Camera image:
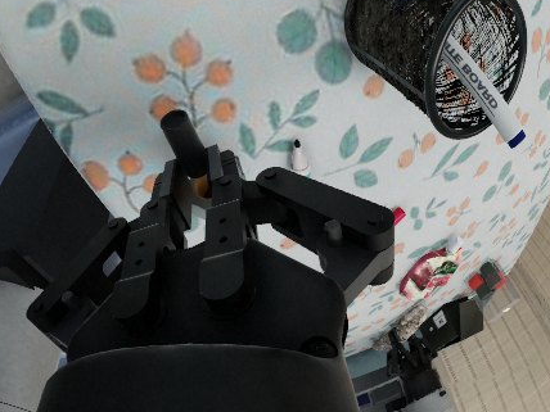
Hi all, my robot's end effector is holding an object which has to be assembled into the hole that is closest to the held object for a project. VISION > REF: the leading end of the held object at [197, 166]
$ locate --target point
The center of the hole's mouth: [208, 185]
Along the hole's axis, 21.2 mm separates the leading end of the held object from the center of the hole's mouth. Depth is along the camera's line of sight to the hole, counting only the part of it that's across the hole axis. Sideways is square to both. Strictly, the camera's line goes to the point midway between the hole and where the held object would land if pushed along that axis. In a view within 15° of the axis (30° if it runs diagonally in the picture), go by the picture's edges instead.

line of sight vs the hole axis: 24°
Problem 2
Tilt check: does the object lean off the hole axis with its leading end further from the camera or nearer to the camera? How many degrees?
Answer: nearer, 13°
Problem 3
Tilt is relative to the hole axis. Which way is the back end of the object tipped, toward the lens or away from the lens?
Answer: Away from the lens
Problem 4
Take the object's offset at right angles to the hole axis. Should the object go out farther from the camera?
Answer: No
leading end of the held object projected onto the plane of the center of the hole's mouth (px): [205, 181]
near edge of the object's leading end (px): [203, 176]
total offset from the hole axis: 3.2 mm
